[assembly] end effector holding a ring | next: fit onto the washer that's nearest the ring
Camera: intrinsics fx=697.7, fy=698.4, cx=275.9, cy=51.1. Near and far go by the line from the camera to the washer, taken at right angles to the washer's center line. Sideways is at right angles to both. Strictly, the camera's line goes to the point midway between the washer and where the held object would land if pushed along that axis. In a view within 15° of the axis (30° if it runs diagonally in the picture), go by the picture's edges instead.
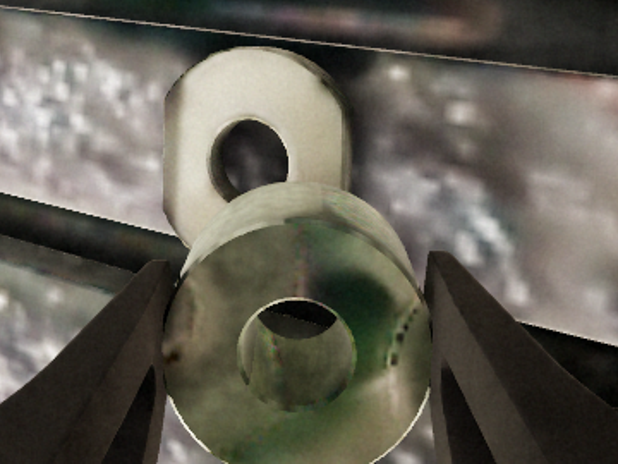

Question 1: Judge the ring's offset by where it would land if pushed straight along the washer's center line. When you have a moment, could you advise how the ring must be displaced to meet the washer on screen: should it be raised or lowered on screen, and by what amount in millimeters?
Raised, 25.0 mm
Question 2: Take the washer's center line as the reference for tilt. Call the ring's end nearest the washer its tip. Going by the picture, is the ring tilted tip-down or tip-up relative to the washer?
tip-up
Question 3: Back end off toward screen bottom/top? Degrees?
Toward screen bottom, 15°
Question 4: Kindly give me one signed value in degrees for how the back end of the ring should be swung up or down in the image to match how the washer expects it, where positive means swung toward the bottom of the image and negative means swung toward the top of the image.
-15°
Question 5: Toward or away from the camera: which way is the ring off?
Toward the camera
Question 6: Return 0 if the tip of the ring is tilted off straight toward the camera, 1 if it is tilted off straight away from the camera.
1
